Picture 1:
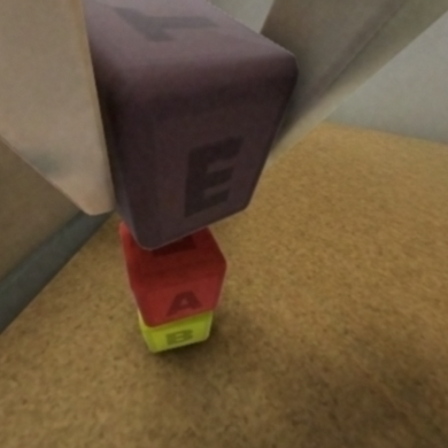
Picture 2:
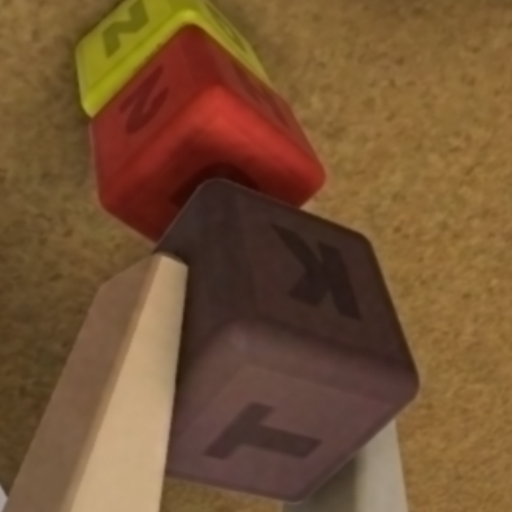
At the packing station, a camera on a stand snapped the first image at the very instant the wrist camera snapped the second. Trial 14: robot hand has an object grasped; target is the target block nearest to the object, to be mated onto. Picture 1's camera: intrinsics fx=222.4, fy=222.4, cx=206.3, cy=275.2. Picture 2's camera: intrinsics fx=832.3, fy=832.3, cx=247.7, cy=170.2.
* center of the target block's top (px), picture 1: (170,239)
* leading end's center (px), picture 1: (171,193)
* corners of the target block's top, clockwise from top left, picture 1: (119,219), (198,206), (227,262), (132,285)
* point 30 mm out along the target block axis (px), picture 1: (163,155)
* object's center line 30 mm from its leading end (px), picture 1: (170,57)
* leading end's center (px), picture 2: (241,265)
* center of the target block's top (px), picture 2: (218,196)
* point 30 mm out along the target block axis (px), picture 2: (253,297)
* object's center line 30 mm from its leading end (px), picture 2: (267,410)
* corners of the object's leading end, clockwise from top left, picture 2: (208,167), (369,231), (267,345), (113,298)
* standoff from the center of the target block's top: 19.6 mm
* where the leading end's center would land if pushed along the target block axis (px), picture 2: (219,202)
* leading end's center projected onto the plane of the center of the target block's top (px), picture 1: (174,240)

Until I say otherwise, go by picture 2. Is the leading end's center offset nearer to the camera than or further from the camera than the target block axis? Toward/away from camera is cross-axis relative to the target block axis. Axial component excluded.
further

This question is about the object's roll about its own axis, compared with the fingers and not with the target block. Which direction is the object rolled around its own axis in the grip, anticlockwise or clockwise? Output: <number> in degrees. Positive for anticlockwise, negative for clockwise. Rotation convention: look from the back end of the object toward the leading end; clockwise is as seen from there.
+6

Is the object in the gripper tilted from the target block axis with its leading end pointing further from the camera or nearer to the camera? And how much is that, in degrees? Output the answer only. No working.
nearer, 5 deg

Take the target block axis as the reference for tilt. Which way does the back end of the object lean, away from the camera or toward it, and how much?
Away from the camera, 5 degrees.

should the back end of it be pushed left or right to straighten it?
right

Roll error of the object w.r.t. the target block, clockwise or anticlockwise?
anticlockwise

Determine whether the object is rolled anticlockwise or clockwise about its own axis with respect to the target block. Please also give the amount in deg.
anticlockwise, 15 deg

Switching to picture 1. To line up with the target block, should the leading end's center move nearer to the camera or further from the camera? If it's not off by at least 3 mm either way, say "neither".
neither
